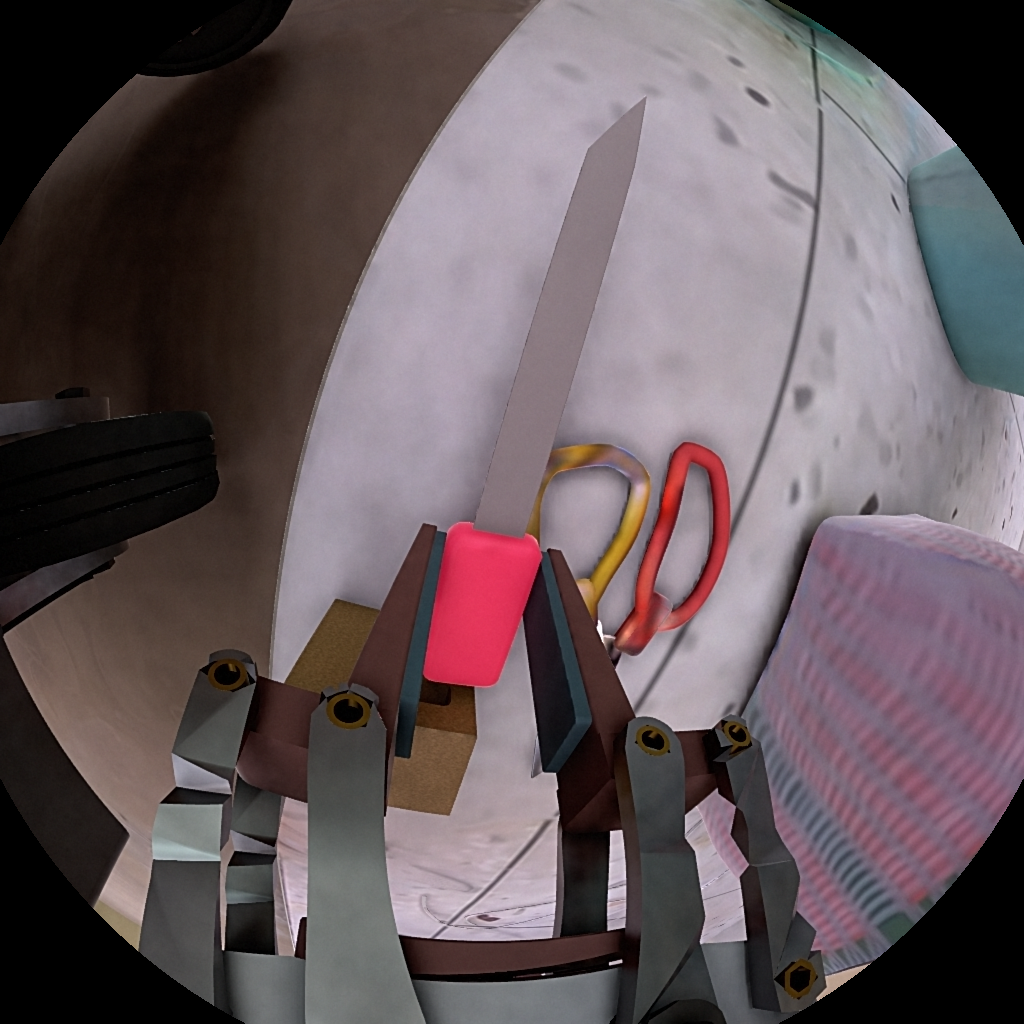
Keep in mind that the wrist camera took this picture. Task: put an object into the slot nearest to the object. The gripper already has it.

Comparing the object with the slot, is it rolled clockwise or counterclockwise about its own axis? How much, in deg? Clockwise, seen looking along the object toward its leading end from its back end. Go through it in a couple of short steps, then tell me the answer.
Across its leading end, its midline runs from [423, 671] to [491, 679]
Matched to the slot, that would run from [424, 669] to [491, 680]
So it's rolled about 3° counterclockwise
Answer: 3 degrees counterclockwise

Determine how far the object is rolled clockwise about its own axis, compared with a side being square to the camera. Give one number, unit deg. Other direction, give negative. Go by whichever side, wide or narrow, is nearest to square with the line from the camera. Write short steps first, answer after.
Across its leading end, its midline runs from [423, 671] to [491, 679]
Square to the camera, that would run from [425, 666] to [491, 684]
So it's rolled about 12° counterclockwise
Answer: -12

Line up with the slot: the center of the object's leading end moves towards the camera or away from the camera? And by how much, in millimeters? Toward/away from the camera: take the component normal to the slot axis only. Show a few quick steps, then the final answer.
Leading end at [458, 675], slot at [411, 688]
Gap along the axis ≈ 7.4 mm
Pushed straight in, it lands at [453, 691]
Its miss has a component of 7.3 px away from the camera
Scale that way ≈ 1.75 px/mm
Offset = 7.3 / 1.75 = 4.2 mm
Answer: 4.2 mm towards

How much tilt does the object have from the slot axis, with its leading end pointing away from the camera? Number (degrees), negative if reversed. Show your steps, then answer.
If it were straight, the object would be seen about 53° from end-on
It's seen about 43° from end-on
Its back end leans 53 - 43 = 10° towards the camera, so its leading end points away from the camera
Answer: +10

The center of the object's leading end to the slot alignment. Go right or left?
left

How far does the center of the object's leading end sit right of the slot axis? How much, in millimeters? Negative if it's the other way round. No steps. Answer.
+14.9

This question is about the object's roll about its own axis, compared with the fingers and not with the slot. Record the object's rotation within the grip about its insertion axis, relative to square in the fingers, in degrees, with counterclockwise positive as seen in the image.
+3°

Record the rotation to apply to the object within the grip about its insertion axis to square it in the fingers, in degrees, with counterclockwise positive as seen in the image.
-3°

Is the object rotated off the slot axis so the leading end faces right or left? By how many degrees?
0 degrees

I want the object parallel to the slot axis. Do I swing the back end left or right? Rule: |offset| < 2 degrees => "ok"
ok
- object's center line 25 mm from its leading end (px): [472, 624]
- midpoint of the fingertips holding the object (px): [485, 571]
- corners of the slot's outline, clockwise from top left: [374, 668], [451, 685], [450, 707], [368, 690]
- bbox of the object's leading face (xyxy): [423, 660, 492, 690]
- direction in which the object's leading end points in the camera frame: [-0.26, 0.89, 0.38]
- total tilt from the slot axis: 10 degrees
